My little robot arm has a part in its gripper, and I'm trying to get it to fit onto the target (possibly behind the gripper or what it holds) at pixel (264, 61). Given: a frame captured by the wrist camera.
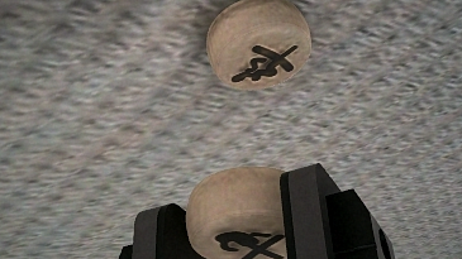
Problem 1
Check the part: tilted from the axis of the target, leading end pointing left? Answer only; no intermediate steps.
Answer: No

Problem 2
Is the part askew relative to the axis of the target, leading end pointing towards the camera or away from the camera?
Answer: Away

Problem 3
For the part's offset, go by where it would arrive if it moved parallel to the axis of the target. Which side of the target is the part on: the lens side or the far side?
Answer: the lens side

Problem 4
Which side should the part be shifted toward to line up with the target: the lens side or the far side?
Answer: the far side

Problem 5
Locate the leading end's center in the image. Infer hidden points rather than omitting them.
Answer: [248, 194]

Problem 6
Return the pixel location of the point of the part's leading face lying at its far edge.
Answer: [258, 220]

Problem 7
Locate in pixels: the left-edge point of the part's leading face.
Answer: [191, 201]

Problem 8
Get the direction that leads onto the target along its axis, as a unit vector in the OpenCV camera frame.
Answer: [-0.23, -0.80, 0.56]

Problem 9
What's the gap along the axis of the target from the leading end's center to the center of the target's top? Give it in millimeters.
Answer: 35.3 mm

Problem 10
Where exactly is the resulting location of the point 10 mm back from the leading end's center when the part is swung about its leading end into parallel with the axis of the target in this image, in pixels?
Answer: [261, 239]

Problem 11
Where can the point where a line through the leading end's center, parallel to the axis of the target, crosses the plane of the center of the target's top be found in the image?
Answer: [211, 61]
